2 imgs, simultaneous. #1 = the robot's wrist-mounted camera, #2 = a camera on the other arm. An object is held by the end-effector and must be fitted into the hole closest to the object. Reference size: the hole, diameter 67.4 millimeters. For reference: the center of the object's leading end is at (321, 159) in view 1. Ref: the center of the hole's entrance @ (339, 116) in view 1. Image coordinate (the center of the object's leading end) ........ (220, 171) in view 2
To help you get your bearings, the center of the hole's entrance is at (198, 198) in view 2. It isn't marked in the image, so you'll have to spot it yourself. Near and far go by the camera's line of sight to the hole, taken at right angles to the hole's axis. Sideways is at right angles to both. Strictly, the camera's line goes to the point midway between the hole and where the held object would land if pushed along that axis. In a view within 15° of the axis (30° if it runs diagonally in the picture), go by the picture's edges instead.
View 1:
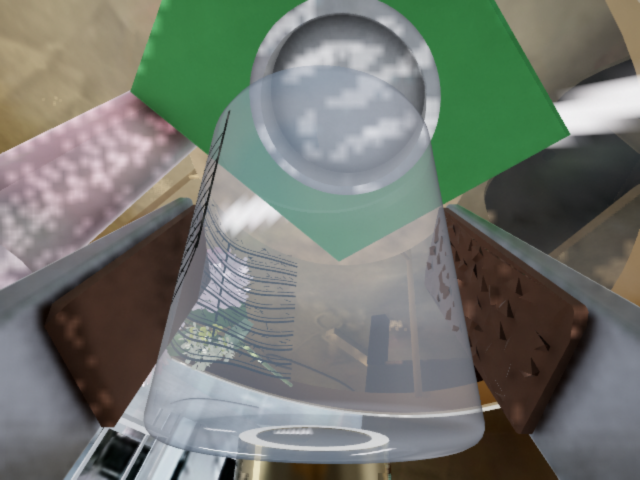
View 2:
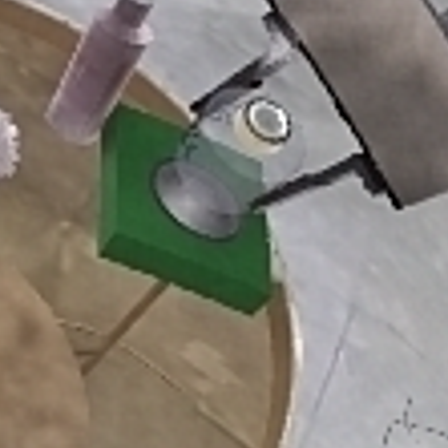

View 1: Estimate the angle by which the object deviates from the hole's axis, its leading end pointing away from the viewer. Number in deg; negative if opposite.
-15
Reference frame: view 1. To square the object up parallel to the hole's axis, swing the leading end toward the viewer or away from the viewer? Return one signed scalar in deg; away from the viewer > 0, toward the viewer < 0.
15
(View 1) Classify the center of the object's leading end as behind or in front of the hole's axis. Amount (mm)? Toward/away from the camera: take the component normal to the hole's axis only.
Behind, 0.6 mm
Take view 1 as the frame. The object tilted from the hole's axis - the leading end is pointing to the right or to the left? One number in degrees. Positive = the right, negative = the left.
-17
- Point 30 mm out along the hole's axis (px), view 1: (324, 150)
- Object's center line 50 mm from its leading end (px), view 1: (317, 313)
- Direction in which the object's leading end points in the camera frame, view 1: [0.02, -0.90, 0.44]
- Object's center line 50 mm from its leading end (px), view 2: (244, 145)
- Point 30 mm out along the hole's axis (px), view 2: (217, 175)
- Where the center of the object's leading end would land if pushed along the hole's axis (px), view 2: (198, 199)
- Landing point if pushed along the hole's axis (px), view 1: (339, 117)
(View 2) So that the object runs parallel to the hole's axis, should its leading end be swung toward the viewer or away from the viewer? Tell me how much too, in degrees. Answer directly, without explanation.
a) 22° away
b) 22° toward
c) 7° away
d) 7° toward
b
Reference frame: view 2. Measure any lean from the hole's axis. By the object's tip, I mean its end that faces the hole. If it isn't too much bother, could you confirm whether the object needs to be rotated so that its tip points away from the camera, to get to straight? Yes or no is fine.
No
